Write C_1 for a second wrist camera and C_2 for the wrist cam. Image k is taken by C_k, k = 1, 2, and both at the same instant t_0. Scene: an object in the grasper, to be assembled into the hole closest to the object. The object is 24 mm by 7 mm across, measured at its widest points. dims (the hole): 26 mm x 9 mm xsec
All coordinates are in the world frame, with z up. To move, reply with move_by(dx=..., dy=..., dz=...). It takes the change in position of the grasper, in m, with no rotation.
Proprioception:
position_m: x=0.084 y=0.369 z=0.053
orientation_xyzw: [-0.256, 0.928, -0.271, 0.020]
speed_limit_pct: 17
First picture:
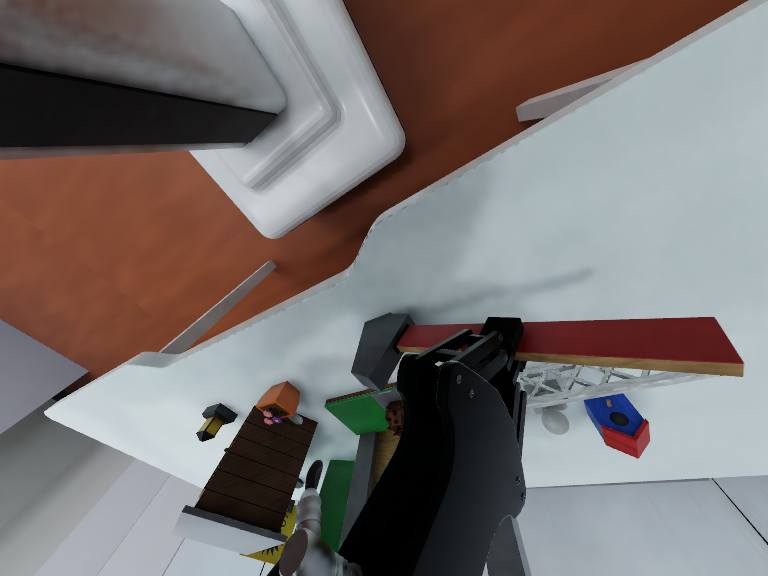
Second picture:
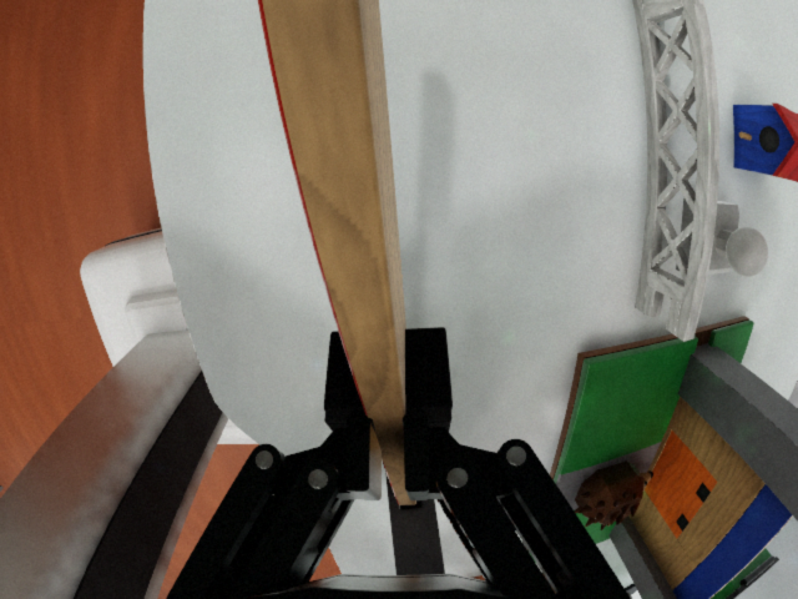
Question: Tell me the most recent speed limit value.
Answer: 17%
